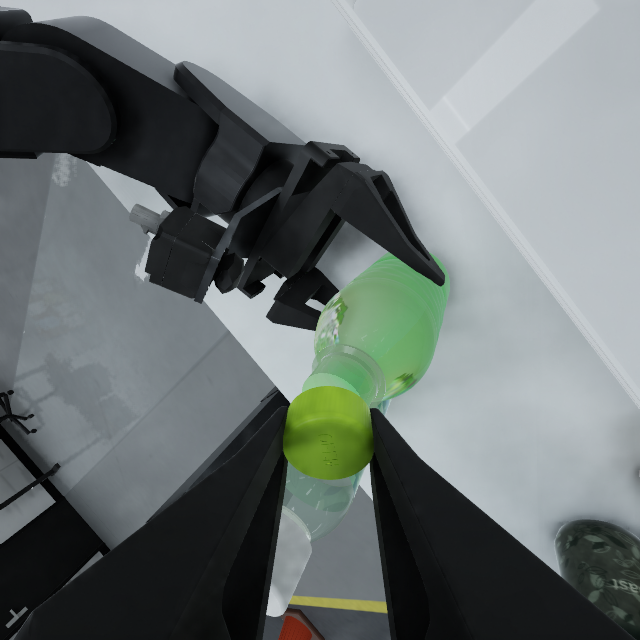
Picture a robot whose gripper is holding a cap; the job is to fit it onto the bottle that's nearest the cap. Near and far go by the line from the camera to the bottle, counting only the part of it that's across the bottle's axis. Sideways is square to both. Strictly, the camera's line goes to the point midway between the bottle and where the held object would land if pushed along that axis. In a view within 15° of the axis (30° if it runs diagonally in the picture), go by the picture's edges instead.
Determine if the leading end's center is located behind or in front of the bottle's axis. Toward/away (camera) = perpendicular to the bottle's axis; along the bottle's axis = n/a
behind

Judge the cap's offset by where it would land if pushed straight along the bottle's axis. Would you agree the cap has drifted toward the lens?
No

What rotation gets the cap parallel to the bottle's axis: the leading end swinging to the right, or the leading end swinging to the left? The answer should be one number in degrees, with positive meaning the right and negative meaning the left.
21

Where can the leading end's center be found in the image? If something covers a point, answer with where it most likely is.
(328, 419)

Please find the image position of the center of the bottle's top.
(331, 402)

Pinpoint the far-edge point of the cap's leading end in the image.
(314, 446)

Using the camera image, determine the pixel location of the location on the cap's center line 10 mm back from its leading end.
(328, 442)

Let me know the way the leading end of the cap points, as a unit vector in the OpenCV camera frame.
[0.05, -0.44, 0.89]

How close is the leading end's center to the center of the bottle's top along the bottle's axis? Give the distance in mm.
6.0 mm

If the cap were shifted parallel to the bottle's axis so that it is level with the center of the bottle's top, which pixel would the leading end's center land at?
(335, 408)

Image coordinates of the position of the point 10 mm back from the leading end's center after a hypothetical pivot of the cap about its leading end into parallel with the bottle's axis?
(316, 439)

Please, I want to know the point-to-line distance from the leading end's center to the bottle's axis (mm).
2.9
